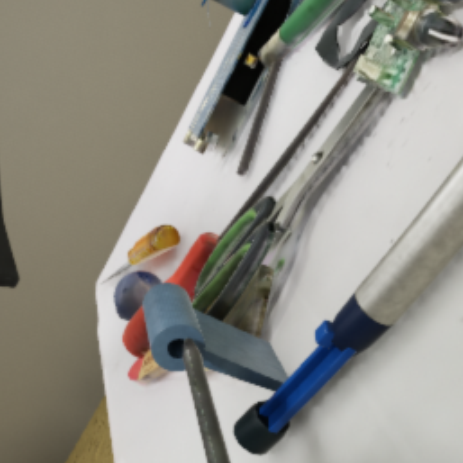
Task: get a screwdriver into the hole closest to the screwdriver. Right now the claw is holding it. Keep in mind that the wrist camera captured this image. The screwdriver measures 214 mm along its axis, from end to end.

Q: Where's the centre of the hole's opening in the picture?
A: (178, 348)
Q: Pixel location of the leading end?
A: (188, 341)
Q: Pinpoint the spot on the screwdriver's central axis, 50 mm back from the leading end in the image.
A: (209, 414)
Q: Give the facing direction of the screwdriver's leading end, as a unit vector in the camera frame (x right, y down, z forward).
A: [-0.11, -0.12, 0.99]
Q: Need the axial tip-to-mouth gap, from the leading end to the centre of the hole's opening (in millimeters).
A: 0.4 mm
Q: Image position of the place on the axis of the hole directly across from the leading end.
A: (178, 349)
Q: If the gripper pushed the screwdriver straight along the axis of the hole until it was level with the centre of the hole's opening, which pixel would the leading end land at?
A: (188, 341)
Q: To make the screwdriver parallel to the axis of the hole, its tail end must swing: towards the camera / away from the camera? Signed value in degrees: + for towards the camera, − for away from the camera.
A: -1
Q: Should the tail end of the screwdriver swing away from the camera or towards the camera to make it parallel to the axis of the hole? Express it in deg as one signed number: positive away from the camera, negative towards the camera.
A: 1
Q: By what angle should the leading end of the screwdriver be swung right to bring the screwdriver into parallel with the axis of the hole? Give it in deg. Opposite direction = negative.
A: 0
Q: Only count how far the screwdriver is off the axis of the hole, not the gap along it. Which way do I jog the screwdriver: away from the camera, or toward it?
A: away
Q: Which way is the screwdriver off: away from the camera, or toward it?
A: toward
